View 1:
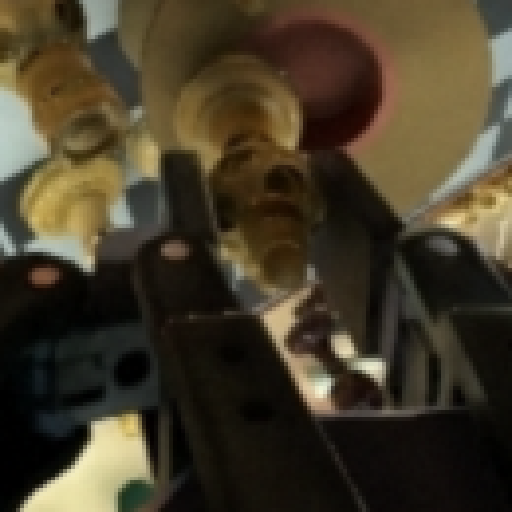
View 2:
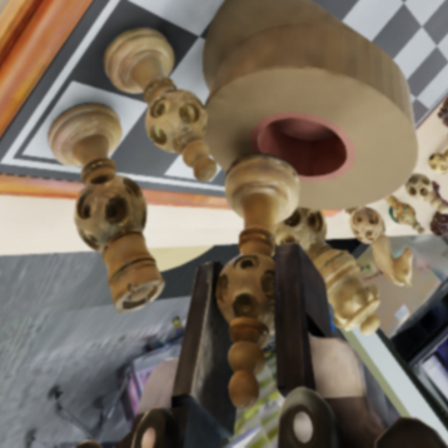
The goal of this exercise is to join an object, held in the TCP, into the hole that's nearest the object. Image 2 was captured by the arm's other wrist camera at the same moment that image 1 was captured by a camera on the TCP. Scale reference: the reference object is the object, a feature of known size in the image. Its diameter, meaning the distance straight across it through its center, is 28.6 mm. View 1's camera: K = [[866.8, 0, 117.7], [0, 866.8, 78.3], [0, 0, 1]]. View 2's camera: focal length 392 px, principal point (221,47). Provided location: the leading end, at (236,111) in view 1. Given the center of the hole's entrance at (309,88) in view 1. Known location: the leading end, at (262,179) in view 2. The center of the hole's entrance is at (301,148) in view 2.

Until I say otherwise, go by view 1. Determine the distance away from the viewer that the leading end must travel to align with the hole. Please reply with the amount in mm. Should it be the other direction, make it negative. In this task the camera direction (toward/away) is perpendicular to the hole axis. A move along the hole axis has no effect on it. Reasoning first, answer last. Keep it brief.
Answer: View 1: leading end at (236,111), hole at (309,88)
View 2: leading end at (262,179), hole at (301,148)
Let g be the gap along the axis, d the offset away from view 1's camera, and s the offset to the right in view 1
s ≈ -16.4 mm
In view 1 it looks 3.8 mm out along the axis: 0.39 g + 0.92 d + 0.1 s = 3.8
In view 2 it looks 13.9 mm out along the axis: 0.78 g + 0.52 d - 0.34 s = 13.9
Solving: g = 9.4 mm, d = 1.9 mm
So: -1.9

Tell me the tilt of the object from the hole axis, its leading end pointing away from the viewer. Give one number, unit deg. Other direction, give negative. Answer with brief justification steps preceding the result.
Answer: If it were straight, the object would be seen about 24° from end-on
It's seen about 22° from end-on
Its rear end leans 24 - 22 = 2° toward the viewer, so its leading end points away from the viewer
So: 2

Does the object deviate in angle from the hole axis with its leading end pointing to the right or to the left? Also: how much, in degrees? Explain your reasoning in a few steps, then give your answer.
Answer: Leading end at (236,111)
50 mm back along its center line: (271,217)
If it were straight, that would be at (224,229)
The difference has a component of 47.6 px to the right
At about 5.87 px/mm, that's 47.6 / 5.87 = 8.1 mm
Its rear end leans asin(8.1 / 50) = 9° that way, so its leading end points to the left
So: 9° left
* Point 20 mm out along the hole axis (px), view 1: (313,125)
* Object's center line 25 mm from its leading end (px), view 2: (257,238)
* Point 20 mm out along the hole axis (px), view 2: (294,195)
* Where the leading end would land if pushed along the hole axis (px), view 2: (266,159)
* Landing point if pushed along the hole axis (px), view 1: (238,95)

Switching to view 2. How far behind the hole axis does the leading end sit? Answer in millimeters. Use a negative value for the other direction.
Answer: 11.2

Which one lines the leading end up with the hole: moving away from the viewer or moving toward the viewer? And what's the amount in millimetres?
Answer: 11.2 mm toward

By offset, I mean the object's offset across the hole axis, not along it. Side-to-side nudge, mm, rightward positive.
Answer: 12.1 mm

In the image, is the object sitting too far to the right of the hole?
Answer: No
